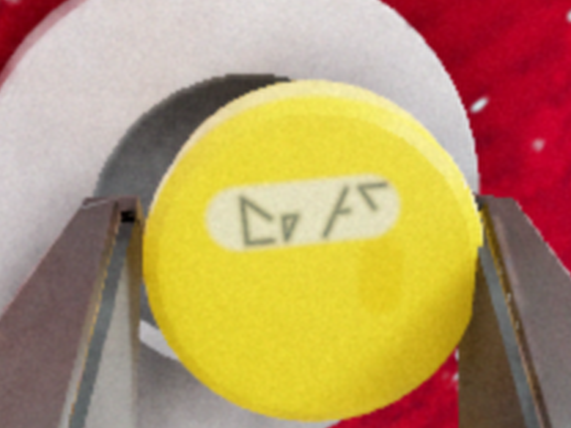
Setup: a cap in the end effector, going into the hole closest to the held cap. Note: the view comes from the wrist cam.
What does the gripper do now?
Tilt the cap's rear end 16 deg right and 4 deg toward the bottom of the picture, pivoting on its leading end. Move the cap 5.4 mm left. Then push it straight in.
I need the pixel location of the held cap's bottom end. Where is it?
(313, 235)
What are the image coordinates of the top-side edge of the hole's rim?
(242, 73)
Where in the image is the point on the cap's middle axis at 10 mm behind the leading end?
(316, 263)
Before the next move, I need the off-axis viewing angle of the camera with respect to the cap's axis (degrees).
15
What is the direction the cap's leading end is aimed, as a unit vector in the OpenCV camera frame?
[-0.10, -0.26, 0.96]
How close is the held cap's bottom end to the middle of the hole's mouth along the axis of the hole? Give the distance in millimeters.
4.7 mm
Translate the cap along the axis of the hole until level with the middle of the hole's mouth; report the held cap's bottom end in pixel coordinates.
(300, 222)
